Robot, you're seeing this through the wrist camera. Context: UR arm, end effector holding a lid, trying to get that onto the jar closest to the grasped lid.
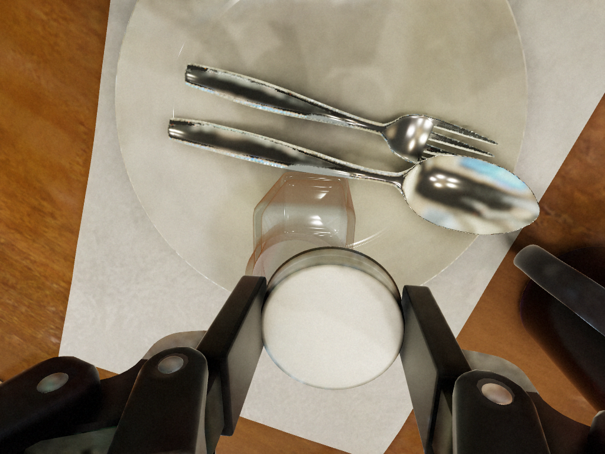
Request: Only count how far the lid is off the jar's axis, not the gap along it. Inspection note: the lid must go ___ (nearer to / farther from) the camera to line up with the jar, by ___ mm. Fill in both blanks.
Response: Nearer to, 1 mm
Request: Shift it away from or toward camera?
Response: Toward
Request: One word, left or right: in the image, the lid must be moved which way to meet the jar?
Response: left
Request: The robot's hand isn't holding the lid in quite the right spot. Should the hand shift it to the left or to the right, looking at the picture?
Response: It should shift it to the left.
